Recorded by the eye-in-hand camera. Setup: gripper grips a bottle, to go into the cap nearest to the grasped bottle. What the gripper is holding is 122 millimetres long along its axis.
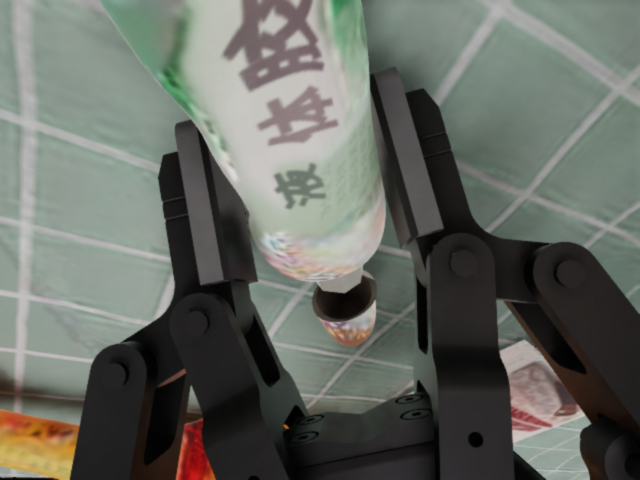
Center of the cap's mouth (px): (343, 294)
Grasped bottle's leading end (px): (339, 268)
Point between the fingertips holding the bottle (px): (295, 134)
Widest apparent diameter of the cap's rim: 57 px
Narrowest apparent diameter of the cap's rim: 45 px
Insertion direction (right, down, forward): [0.26, 0.66, 0.70]
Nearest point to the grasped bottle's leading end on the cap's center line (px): (336, 275)
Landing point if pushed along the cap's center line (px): (346, 287)

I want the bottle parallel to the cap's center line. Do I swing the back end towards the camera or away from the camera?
Away

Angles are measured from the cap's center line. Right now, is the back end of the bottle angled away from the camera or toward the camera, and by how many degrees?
Toward the camera, 9.3 degrees

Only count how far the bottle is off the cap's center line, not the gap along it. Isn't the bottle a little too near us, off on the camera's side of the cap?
No

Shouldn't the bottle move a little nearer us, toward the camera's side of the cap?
Yes

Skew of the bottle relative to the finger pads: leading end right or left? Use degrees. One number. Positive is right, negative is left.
1.9
